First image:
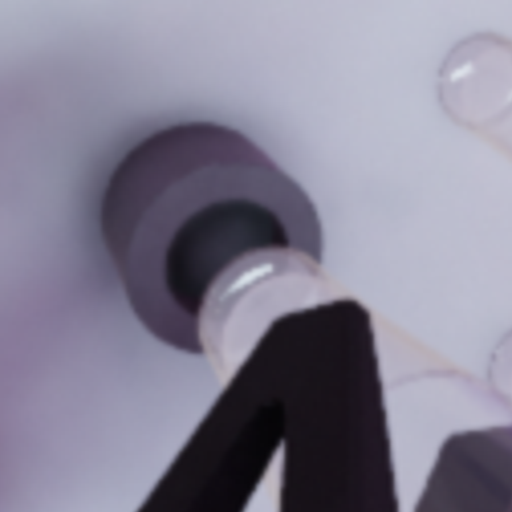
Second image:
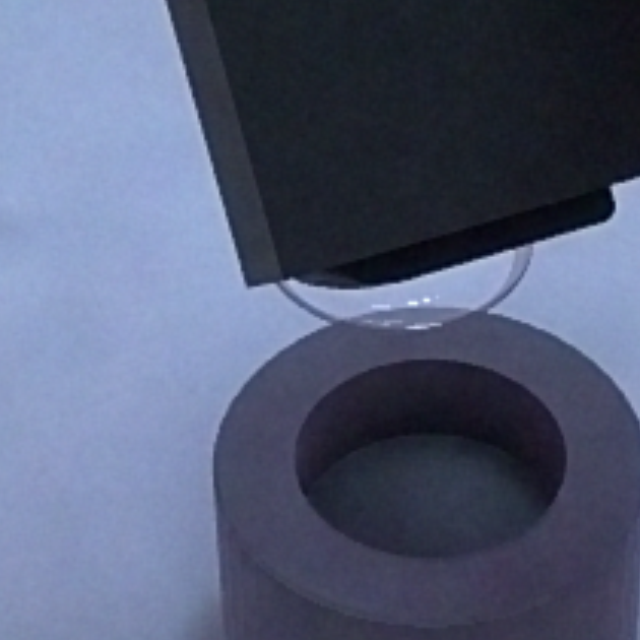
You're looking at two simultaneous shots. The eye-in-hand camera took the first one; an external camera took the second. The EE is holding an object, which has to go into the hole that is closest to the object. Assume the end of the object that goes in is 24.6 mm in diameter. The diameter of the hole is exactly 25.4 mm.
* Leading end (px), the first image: (262, 308)
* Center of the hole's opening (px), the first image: (228, 260)
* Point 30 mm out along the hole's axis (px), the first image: (277, 329)
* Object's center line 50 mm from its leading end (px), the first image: (397, 475)
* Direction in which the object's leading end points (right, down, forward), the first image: [-0.40, -0.20, 0.89]
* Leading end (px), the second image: (396, 250)
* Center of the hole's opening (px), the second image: (430, 455)
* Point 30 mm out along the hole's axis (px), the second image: (431, 219)
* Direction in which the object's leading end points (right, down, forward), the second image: [0.02, 0.72, 0.70]
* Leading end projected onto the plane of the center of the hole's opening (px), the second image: (397, 460)
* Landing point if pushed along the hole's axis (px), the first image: (220, 249)
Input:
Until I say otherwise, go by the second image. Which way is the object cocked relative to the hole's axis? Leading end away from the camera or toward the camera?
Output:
Toward
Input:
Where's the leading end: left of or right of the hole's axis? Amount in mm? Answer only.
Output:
Left, 3.1 mm
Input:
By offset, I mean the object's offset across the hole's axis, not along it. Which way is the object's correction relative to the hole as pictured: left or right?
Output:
Right
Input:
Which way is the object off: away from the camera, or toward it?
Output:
toward
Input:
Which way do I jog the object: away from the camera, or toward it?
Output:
away
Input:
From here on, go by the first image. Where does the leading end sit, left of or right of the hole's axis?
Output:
Left
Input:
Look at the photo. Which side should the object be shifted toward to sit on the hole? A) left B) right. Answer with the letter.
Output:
B
